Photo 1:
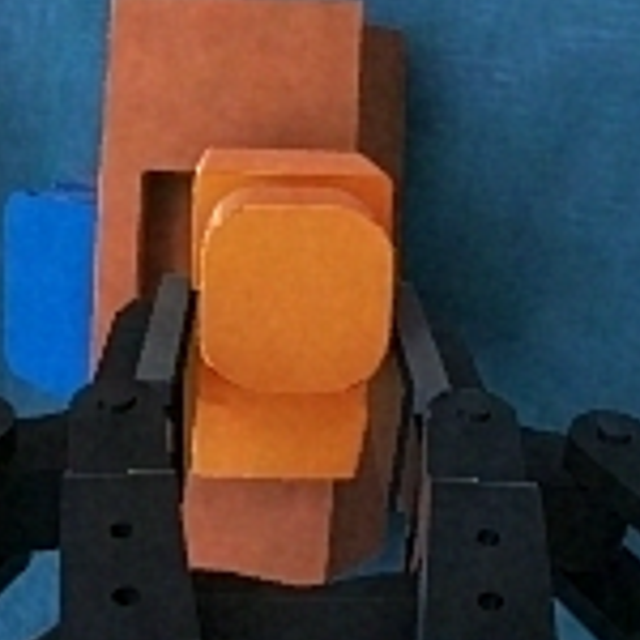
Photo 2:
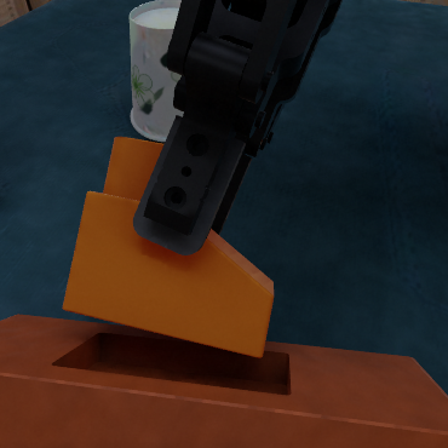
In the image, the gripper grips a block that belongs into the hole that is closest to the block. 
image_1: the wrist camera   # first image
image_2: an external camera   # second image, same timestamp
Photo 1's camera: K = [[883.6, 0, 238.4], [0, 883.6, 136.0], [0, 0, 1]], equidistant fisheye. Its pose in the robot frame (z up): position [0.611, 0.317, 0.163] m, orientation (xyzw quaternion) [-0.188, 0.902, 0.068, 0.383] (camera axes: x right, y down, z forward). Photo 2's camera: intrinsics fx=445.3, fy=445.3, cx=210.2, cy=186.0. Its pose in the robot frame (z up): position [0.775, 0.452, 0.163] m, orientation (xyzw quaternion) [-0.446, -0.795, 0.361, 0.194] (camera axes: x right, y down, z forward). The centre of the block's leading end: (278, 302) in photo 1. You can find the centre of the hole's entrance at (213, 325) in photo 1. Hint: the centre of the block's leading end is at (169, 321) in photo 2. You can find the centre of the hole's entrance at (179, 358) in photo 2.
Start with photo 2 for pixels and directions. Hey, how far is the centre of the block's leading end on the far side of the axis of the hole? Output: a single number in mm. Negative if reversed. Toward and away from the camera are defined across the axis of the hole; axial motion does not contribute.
14.9
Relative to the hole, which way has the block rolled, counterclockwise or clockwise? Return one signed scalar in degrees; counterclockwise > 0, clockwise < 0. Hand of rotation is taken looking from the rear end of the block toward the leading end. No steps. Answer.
1.1
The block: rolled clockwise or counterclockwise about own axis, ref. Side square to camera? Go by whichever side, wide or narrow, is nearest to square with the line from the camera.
clockwise
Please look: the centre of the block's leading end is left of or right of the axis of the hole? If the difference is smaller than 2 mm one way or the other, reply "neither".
left
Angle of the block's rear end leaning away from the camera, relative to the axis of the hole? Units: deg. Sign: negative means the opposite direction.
-0.6
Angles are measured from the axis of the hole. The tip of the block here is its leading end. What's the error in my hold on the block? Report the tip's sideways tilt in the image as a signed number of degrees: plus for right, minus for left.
-7.6°
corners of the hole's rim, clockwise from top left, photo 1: (141, 169), (301, 178), (283, 473), (128, 463)
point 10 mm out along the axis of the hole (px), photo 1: (210, 333)
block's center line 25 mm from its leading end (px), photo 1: (283, 338)
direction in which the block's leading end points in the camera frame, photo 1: [0.01, -0.08, 1.00]
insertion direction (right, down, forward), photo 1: [0.02, 0.05, 1.00]
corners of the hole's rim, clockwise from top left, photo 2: (49, 365), (99, 332), (289, 353), (291, 395)
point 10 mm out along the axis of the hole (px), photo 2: (181, 325)
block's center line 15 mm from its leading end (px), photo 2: (178, 277)
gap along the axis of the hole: 7.2 mm
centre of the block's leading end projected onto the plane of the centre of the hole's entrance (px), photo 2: (168, 343)
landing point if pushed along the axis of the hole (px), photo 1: (277, 297)
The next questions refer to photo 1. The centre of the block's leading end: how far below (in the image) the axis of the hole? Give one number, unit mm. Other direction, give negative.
-6.2
